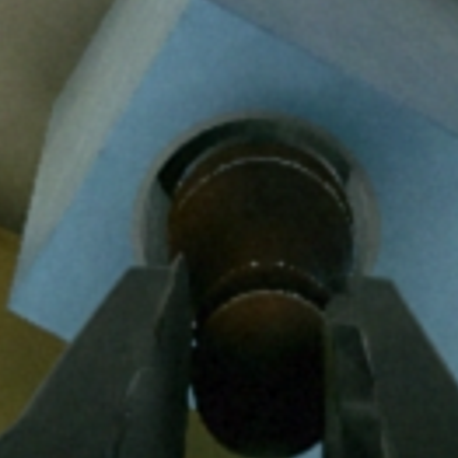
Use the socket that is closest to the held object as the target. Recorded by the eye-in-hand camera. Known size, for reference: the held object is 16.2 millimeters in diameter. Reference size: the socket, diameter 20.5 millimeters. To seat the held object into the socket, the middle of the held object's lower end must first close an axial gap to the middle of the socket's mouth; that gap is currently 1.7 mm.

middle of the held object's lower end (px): x=259, y=213
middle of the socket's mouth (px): x=255, y=229
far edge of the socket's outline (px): x=259, y=340
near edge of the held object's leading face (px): x=256, y=127
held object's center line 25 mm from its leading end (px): x=269, y=386
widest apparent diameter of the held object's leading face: 179 px
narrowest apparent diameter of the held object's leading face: 170 px
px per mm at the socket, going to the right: 11.2
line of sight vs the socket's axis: 28 degrees
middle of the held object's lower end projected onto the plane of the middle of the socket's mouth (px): x=258, y=203
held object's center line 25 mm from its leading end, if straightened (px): x=265, y=386
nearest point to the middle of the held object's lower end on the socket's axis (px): x=256, y=239
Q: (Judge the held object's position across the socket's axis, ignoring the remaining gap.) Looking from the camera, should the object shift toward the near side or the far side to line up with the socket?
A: Far side
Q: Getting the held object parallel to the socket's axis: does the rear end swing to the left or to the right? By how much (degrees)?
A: left, 1 degree
